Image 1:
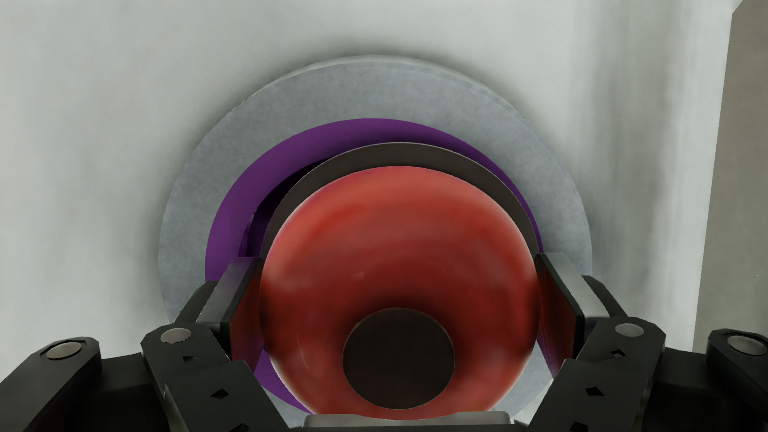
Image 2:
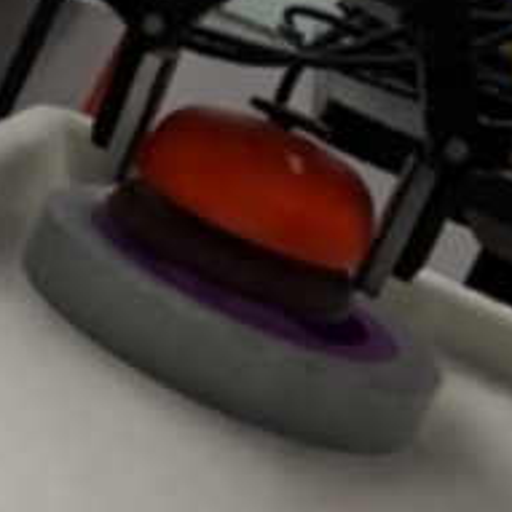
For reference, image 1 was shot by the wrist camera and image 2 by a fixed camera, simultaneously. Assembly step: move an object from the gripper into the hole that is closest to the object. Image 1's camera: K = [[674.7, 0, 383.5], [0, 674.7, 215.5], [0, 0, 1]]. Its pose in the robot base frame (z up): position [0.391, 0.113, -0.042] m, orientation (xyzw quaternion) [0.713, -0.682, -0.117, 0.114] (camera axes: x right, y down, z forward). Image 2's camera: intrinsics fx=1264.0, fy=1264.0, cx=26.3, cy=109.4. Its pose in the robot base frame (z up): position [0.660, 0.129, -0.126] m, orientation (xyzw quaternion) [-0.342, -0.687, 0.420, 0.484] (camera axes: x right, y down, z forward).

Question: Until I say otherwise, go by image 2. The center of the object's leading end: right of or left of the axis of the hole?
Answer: Left

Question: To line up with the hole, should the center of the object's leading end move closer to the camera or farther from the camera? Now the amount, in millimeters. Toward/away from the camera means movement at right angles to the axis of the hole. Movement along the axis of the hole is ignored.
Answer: Farther, 4.2 mm

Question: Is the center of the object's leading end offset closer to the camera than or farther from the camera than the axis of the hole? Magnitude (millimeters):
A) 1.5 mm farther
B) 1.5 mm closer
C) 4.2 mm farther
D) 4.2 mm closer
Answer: D
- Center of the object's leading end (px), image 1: (399, 273)
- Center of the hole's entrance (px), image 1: (374, 282)
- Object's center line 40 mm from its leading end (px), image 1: (403, 352)
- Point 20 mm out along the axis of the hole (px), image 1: (372, 317)
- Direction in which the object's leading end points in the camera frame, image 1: [0.00, -0.32, 0.95]
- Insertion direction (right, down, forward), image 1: [0.01, -0.32, 0.95]
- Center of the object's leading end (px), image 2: (222, 258)
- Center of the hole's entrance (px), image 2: (242, 276)
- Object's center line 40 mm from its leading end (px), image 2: (282, 123)
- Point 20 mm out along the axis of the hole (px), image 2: (272, 210)
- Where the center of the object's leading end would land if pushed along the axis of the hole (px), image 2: (218, 268)
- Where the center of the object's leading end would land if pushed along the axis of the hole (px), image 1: (399, 268)
